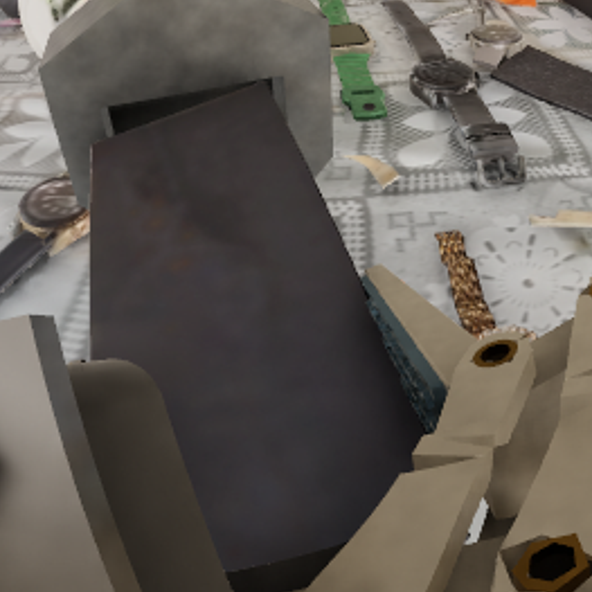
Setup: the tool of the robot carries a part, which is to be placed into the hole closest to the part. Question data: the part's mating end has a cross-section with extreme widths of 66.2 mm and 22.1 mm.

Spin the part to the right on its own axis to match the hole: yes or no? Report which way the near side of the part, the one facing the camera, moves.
Yes

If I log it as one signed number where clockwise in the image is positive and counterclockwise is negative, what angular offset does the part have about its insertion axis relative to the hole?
-13°

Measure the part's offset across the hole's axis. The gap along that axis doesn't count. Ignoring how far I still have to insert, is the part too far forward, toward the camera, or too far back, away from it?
It's too far back.

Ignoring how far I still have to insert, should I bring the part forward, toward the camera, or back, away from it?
I should bring it forward.

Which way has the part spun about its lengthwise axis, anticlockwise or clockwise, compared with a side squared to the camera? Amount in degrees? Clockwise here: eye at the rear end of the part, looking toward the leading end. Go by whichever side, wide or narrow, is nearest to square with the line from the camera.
Anticlockwise, 12°

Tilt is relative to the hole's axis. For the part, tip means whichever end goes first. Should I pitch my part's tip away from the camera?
Yes.

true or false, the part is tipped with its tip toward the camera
true
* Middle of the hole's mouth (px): (197, 119)
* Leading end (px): (186, 135)
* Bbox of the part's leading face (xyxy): [90, 79, 280, 184]
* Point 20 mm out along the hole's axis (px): (204, 149)
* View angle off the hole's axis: 31°
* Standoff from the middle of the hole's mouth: 6 mm
